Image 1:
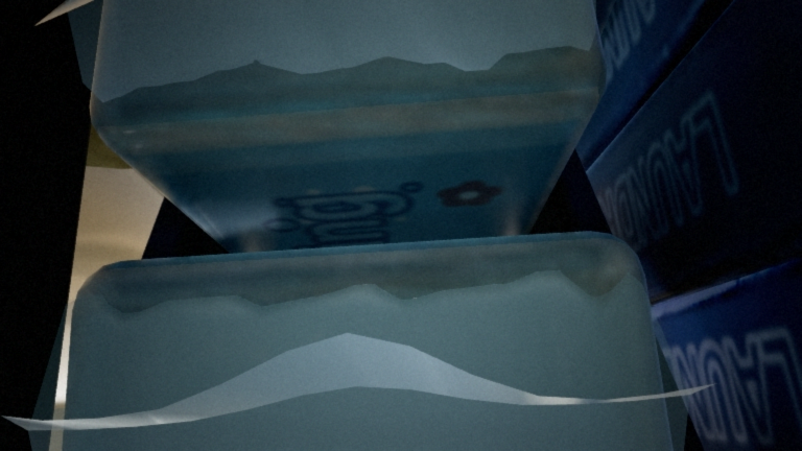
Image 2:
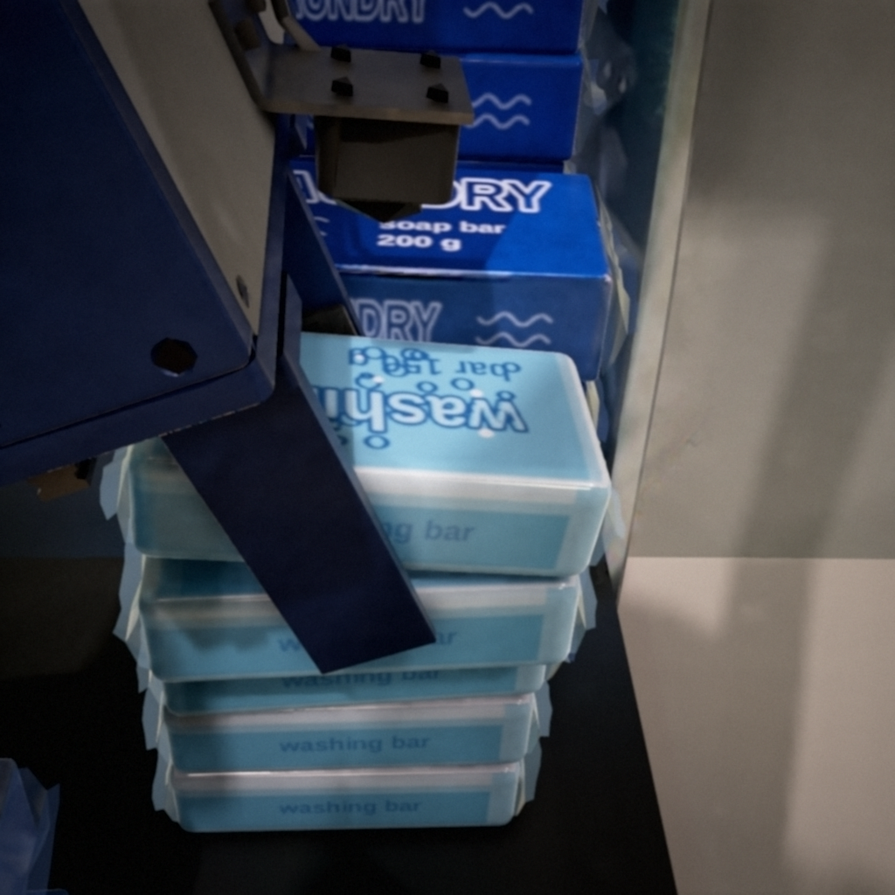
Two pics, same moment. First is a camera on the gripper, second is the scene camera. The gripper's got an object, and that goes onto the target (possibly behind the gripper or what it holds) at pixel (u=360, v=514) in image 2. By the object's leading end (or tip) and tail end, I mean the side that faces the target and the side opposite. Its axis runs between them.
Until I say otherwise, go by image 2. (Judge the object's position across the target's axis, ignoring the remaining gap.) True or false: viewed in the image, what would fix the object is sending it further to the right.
False

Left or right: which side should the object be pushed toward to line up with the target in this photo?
left

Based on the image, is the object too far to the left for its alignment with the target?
No

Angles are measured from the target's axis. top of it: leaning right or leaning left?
right

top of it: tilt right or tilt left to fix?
left
